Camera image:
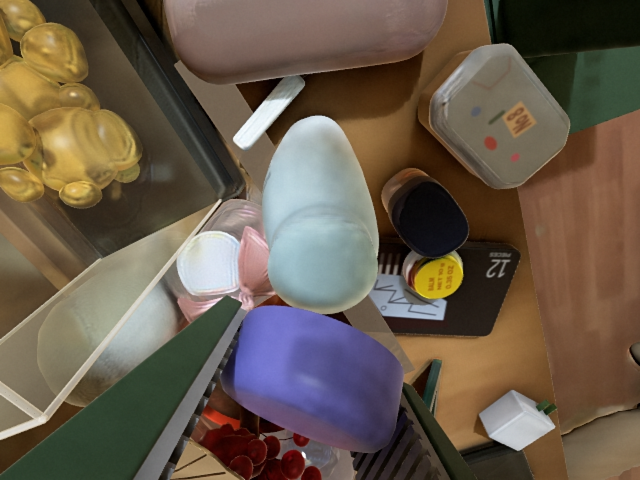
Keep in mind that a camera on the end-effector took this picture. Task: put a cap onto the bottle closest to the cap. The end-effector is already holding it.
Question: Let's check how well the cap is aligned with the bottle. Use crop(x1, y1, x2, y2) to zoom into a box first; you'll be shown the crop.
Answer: crop(70, 90, 460, 480)
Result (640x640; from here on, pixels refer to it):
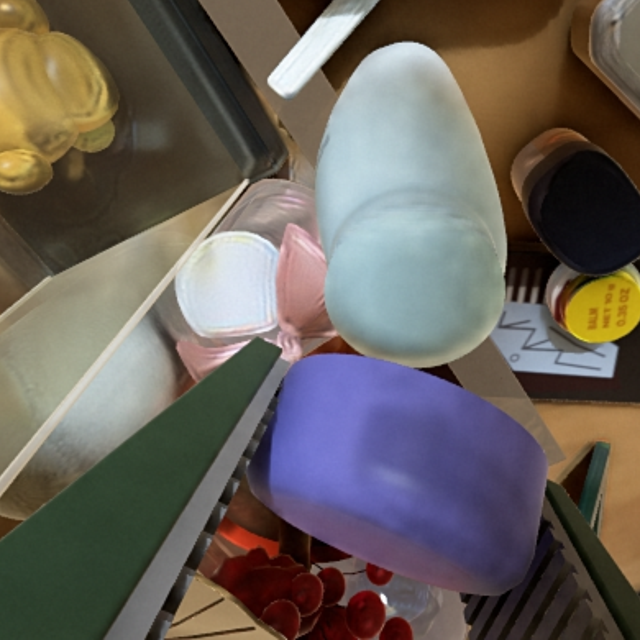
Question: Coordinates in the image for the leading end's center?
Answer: (411, 427)
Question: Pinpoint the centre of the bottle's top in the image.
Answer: (414, 296)
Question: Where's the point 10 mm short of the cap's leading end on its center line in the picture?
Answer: (388, 492)
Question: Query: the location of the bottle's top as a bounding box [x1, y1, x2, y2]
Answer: [323, 213, 504, 368]
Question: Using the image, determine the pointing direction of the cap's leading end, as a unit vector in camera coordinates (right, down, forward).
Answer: [0.33, -0.73, 0.60]
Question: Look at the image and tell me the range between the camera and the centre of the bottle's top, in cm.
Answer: 11.0 cm
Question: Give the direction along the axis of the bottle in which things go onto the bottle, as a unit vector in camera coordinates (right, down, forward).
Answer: [-0.01, -0.45, 0.89]
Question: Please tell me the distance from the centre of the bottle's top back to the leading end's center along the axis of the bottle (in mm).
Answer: 32.6
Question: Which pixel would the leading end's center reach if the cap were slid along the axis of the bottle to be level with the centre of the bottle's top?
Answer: (410, 310)
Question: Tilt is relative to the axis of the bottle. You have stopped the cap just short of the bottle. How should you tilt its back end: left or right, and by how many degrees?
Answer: Right, 20°
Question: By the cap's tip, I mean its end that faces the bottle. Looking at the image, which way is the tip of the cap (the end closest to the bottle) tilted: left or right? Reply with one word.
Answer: right
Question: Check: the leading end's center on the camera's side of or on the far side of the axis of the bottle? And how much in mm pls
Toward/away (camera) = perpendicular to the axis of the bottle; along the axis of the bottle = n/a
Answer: 3.4 mm to the far side
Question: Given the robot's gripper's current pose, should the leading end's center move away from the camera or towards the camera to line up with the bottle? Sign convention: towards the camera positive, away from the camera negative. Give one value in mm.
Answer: +3.4
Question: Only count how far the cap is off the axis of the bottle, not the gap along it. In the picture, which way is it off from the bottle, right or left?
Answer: left
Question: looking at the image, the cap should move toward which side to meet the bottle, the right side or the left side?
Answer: the right side
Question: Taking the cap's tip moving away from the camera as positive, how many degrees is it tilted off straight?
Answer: -24°
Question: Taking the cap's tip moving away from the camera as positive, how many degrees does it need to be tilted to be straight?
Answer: 24°
